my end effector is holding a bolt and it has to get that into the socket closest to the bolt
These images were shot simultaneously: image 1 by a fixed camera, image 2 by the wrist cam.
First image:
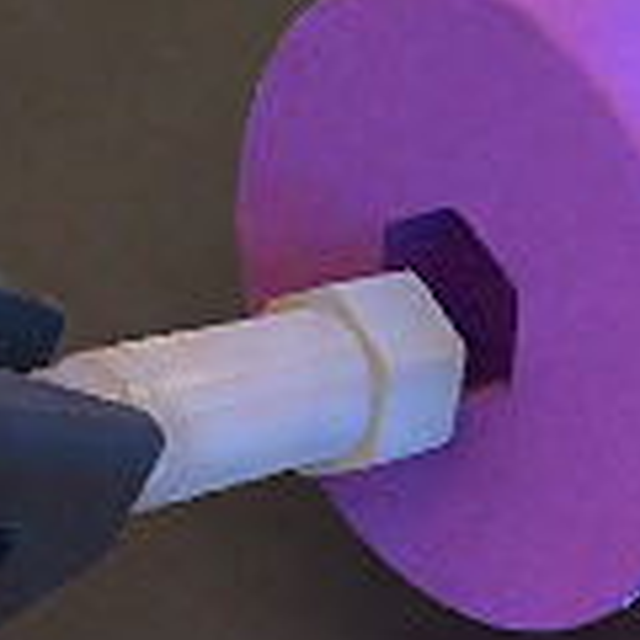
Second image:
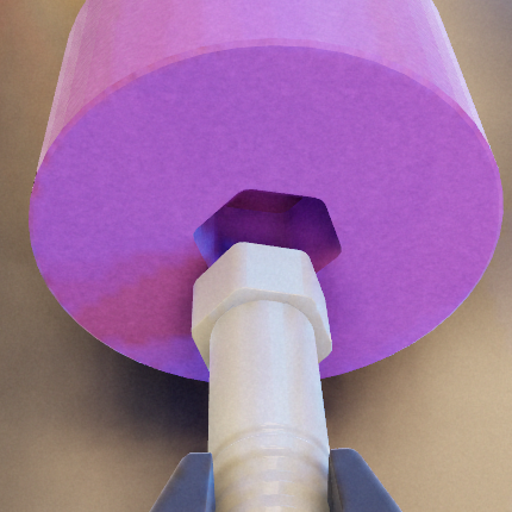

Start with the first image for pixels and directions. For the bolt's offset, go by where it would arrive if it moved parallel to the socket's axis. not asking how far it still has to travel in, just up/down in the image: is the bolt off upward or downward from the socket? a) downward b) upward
a
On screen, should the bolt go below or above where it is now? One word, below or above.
above
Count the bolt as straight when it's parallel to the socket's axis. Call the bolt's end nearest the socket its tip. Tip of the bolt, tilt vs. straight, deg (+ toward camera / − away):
-7°
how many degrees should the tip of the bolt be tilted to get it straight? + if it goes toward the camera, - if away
+7°
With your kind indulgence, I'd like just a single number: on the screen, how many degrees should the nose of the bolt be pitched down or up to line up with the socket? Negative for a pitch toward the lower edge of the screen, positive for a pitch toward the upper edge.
+5°
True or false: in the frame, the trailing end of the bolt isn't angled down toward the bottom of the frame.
True
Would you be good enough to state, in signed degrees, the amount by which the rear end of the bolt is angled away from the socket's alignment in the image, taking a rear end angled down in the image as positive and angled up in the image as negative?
-5°
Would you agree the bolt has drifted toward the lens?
No
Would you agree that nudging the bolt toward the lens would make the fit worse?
No
